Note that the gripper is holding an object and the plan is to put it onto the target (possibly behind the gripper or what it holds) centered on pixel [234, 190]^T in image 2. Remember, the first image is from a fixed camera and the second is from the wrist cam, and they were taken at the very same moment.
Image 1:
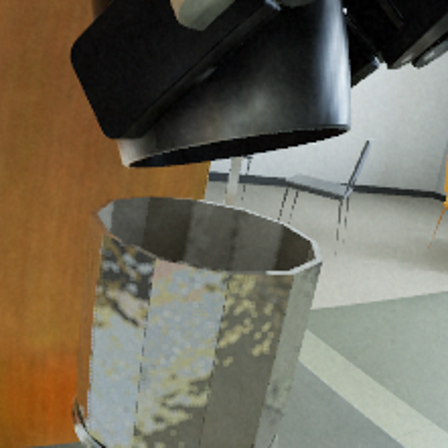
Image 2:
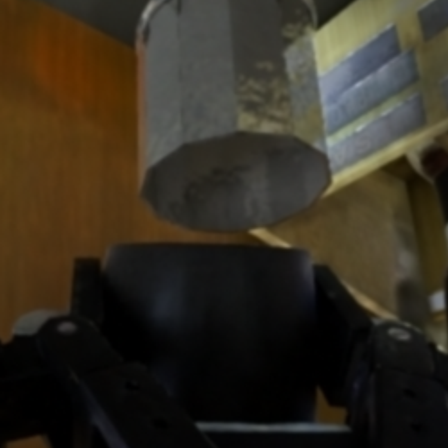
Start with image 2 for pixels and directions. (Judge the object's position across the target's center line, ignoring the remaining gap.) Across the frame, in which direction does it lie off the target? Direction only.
left
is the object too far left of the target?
yes
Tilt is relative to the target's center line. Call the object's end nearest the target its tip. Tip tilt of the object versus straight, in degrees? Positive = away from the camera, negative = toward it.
-23°
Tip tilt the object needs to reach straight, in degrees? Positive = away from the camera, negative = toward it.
+23°
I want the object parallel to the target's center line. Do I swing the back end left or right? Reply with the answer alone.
Right
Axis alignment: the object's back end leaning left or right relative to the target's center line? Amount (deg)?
6° left
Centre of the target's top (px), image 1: (208, 228)
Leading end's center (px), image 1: (238, 150)
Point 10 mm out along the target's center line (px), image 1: (217, 182)
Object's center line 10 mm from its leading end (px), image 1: (231, 106)
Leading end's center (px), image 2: (206, 247)
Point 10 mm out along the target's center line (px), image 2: (237, 223)
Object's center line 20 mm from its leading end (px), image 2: (204, 325)
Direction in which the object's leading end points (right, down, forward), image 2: [0.03, -1.00, -0.08]
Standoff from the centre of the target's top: 16.4 mm
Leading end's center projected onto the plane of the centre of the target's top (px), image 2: (203, 191)
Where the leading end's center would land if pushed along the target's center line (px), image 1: (224, 221)
